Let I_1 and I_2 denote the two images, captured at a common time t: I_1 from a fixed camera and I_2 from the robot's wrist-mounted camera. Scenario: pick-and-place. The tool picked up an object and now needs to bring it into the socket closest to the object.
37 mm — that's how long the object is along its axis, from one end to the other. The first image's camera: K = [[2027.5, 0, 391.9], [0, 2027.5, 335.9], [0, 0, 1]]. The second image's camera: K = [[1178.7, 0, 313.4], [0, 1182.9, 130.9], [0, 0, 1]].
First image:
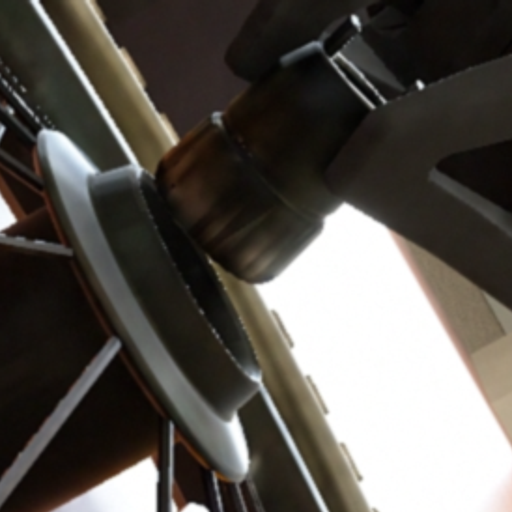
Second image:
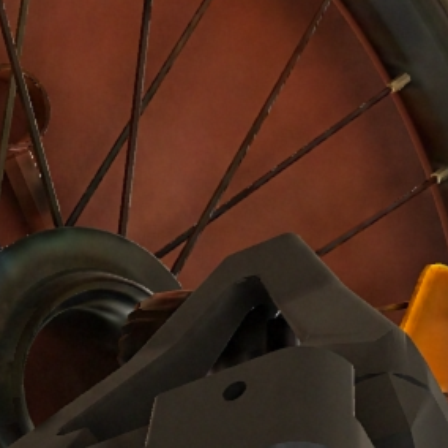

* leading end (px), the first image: x=205, y=231
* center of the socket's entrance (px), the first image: x=199, y=275
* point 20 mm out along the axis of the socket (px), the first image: x=317, y=209
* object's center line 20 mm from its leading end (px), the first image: x=304, y=136
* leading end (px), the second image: x=155, y=358
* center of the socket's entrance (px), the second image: x=109, y=378
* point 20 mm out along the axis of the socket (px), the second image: x=170, y=372
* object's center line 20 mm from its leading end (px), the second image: x=241, y=348
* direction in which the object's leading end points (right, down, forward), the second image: [-0.83, 0.19, 0.52]
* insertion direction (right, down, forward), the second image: [-0.65, 0.21, 0.73]
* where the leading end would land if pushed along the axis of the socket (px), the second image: x=141, y=360
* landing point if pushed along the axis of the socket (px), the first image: x=177, y=247

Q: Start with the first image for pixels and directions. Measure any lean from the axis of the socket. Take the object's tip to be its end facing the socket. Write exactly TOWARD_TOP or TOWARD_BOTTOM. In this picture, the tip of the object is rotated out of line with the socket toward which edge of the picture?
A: TOWARD_BOTTOM

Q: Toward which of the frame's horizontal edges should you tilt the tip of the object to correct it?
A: Toward the top edge

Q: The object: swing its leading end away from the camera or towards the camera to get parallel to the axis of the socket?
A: towards

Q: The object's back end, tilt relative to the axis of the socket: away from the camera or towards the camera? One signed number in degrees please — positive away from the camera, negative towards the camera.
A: -7.7

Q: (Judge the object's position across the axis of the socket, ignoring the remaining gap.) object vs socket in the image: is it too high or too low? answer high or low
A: high

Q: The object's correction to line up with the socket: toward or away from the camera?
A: Away
